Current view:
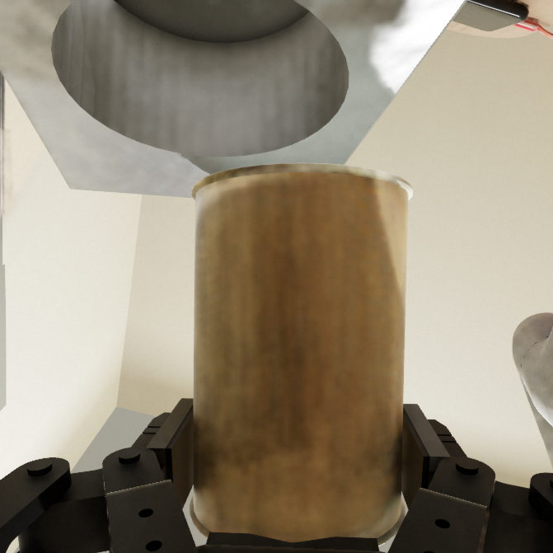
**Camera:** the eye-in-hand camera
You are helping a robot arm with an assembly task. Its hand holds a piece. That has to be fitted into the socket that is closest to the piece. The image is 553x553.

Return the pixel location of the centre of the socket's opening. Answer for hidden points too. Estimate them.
x=207, y=91
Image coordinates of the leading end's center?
x=301, y=193
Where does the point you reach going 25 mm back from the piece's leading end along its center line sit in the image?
x=301, y=274
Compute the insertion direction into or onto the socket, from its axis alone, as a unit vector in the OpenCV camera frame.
[-0.01, -0.99, 0.14]
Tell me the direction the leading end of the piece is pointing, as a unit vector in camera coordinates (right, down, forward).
[0.00, -1.00, -0.04]
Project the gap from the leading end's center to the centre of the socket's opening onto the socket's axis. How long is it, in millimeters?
12.0 mm
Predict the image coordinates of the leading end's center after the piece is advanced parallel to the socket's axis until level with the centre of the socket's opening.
x=300, y=156
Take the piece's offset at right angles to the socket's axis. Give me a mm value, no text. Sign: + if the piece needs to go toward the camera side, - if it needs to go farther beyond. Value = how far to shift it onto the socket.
31.6
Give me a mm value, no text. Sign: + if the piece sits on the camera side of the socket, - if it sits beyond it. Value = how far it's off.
-31.6
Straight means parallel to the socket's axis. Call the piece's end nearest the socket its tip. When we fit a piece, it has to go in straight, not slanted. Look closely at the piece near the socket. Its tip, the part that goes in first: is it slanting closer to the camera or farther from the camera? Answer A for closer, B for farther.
A
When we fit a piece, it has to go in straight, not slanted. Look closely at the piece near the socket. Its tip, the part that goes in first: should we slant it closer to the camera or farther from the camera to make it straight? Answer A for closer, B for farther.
B
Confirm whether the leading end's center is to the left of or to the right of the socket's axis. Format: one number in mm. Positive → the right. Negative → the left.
+25.1
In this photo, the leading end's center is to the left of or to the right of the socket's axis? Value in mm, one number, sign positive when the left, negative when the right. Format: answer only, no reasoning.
-25.1
